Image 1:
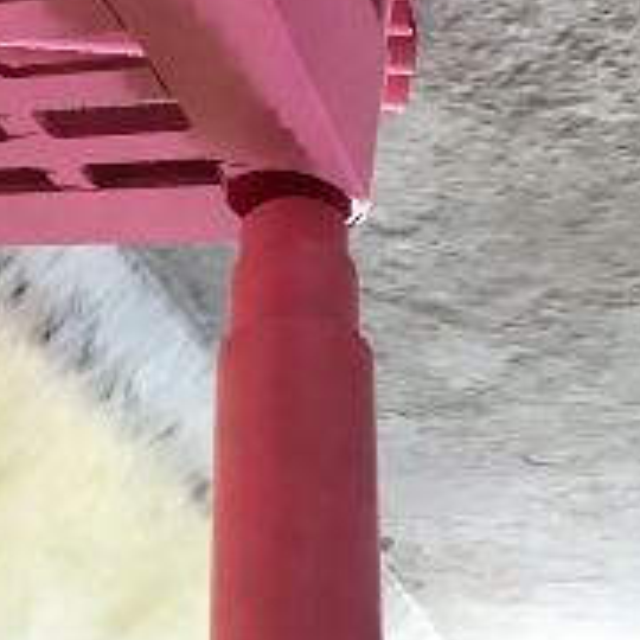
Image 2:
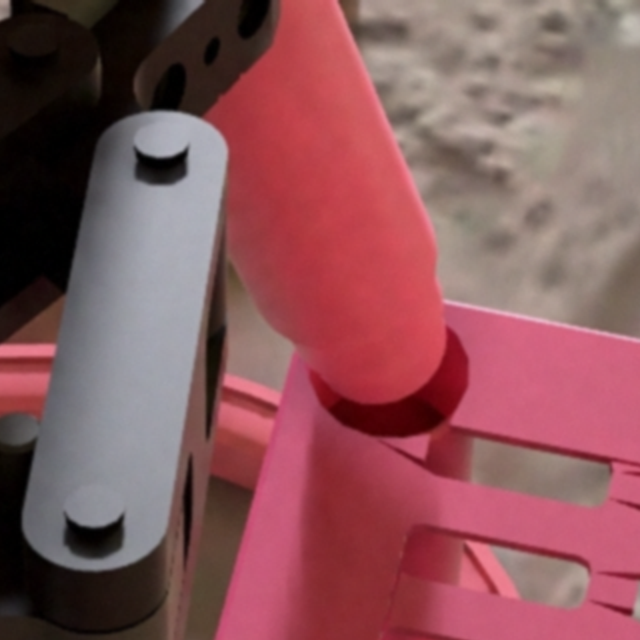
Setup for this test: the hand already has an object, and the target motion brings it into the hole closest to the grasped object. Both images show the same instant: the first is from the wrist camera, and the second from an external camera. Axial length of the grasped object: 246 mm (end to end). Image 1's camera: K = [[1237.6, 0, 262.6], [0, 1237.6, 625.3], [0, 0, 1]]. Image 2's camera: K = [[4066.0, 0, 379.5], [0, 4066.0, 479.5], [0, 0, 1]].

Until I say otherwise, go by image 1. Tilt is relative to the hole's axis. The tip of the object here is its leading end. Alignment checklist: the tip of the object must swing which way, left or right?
right
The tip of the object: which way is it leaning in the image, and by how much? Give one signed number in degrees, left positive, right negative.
7°
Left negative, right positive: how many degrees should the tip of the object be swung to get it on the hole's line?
7°
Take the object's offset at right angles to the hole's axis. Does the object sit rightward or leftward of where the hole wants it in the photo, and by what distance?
Rightward, 1.7 mm
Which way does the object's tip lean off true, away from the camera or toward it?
Away
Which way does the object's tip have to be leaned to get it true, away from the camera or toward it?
Toward
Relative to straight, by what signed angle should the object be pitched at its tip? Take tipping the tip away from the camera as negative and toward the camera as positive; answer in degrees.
+14°
